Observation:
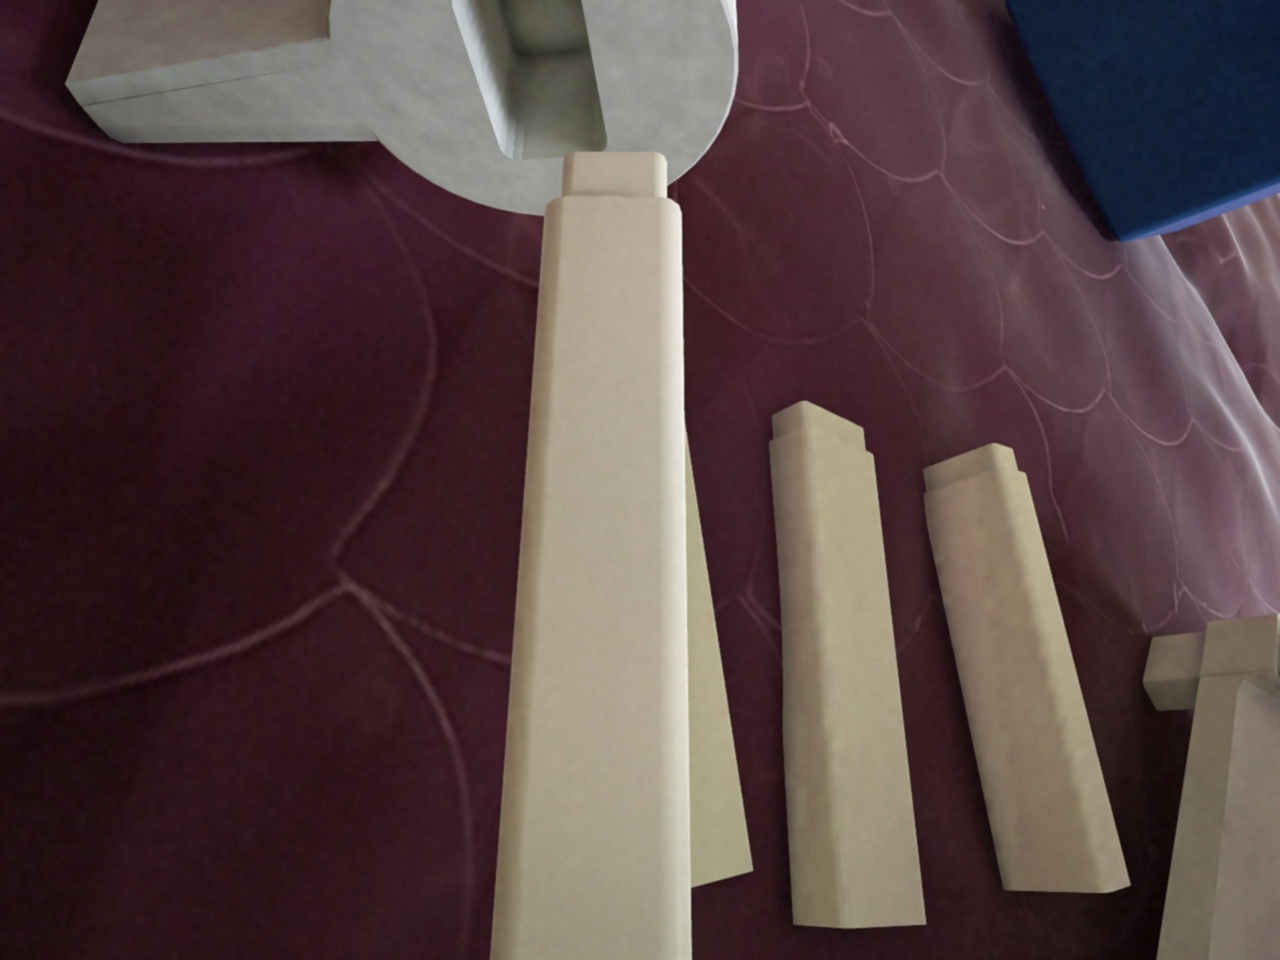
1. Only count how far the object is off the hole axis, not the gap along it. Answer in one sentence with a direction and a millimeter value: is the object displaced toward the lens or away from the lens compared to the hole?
It is displaced 6.0 mm toward the lens.
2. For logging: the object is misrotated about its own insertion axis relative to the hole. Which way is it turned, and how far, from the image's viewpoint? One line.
clockwise 6 degrees
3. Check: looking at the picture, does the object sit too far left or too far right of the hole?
Too far right
